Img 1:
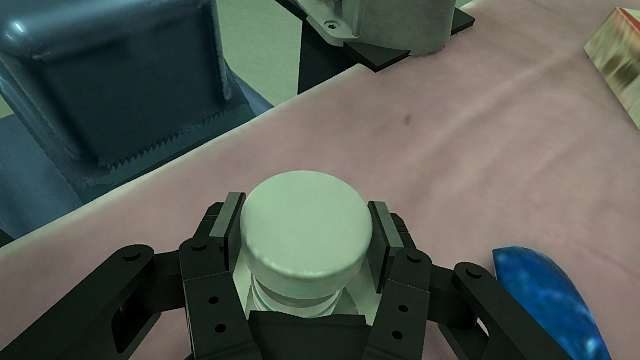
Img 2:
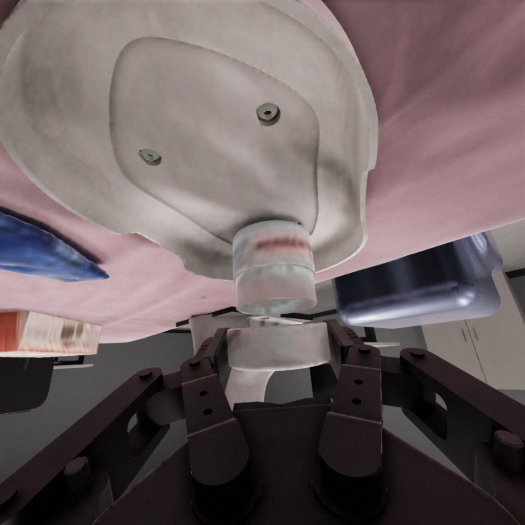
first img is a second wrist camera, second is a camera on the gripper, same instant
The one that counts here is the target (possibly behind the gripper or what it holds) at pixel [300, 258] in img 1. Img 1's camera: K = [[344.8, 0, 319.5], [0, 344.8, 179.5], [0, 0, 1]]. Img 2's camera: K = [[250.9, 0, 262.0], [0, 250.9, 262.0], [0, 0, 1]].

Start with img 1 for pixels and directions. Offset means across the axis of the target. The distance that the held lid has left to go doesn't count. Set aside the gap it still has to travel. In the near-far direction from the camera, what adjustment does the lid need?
Move it nearer the camera.
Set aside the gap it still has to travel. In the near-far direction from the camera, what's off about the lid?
It's too far from the camera.
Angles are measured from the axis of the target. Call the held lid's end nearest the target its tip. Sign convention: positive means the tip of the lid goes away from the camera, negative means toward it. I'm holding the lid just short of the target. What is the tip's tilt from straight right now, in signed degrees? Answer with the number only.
-8
